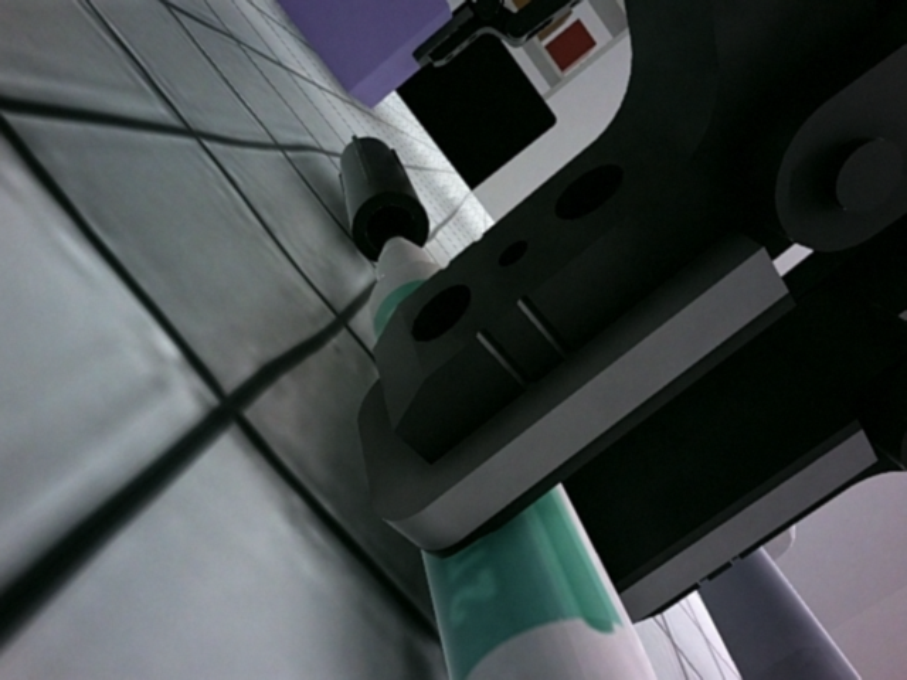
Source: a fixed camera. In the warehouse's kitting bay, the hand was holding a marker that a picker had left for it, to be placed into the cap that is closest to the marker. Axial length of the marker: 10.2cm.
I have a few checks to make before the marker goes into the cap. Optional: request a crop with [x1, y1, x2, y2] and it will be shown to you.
[350, 150, 500, 300]
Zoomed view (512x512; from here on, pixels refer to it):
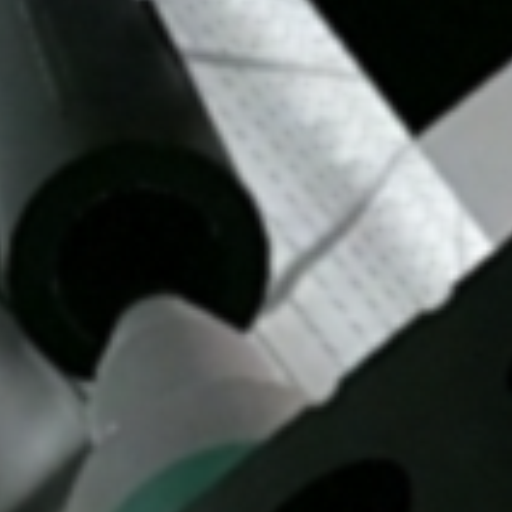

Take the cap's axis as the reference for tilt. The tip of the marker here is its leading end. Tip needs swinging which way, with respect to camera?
Toward the camera.

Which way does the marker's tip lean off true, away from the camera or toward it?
Away

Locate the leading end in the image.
(151, 316)

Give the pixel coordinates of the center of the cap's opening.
(141, 271)

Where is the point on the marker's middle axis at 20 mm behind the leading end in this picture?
(204, 463)

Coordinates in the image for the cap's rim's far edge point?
(167, 345)

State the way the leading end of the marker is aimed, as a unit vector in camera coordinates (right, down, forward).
[-0.20, -0.48, 0.85]

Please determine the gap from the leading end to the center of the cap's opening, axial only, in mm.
8 mm

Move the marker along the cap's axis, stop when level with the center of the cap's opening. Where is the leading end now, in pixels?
(132, 263)

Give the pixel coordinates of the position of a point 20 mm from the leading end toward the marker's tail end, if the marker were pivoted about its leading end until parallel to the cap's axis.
(211, 482)

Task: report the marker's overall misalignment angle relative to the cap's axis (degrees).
3 deg
